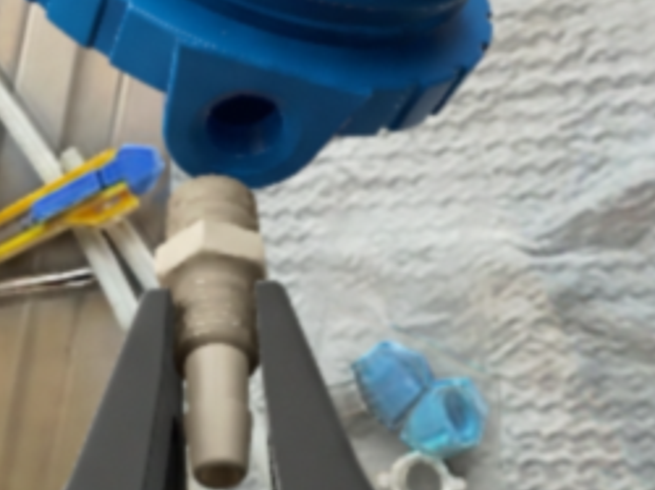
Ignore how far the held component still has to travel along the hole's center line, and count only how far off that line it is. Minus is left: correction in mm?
6 mm
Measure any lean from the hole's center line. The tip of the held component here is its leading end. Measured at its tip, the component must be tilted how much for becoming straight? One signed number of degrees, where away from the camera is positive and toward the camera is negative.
-4°
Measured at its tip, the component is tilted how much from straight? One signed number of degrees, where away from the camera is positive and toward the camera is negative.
+4°
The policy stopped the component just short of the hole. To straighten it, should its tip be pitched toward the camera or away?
Its tip should be pitched toward the camera.
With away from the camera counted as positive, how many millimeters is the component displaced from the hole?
-6 mm
